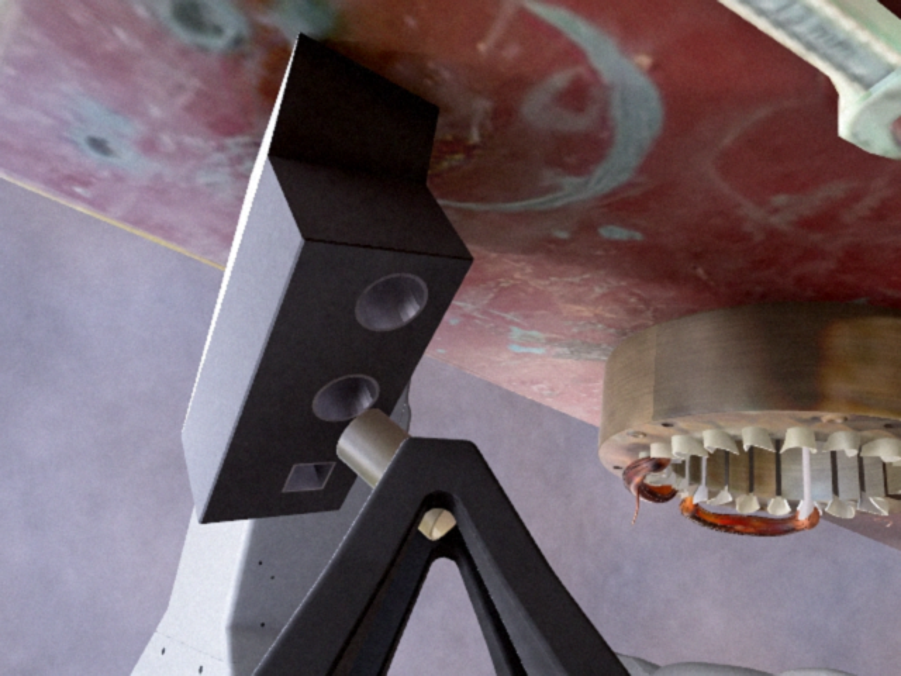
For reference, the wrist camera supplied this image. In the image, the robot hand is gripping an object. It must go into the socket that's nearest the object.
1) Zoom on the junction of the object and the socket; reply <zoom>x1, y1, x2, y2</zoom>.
<zoom>240, 320, 420, 500</zoom>
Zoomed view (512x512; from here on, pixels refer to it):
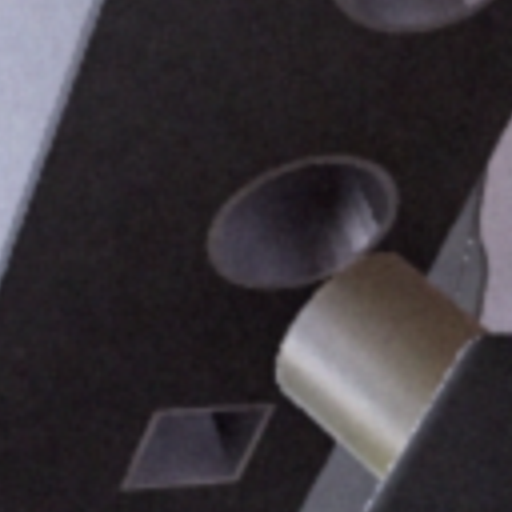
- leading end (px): [341, 322]
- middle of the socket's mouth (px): [304, 224]
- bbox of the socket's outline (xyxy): [218, 162, 388, 282]
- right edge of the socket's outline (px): [386, 191]
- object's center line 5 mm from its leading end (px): [387, 362]
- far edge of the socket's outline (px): [323, 272]
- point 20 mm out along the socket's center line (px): [383, 424]
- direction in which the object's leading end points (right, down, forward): [-0.73, -0.53, 0.42]
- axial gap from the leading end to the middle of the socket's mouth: 11.6 mm
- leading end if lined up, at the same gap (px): [348, 336]
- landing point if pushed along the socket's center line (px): [296, 209]
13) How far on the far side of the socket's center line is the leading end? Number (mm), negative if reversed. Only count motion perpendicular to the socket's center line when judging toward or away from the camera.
-2.1
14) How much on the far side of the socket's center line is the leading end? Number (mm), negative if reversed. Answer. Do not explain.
-2.1
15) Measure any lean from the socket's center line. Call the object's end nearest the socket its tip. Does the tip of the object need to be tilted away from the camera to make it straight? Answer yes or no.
yes
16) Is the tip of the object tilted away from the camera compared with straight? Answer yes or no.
no
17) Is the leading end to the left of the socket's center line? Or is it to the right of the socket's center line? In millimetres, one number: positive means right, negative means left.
-0.1
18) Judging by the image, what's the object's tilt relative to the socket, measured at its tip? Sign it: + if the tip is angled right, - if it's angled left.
-24°
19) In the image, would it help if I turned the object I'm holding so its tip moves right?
Yes
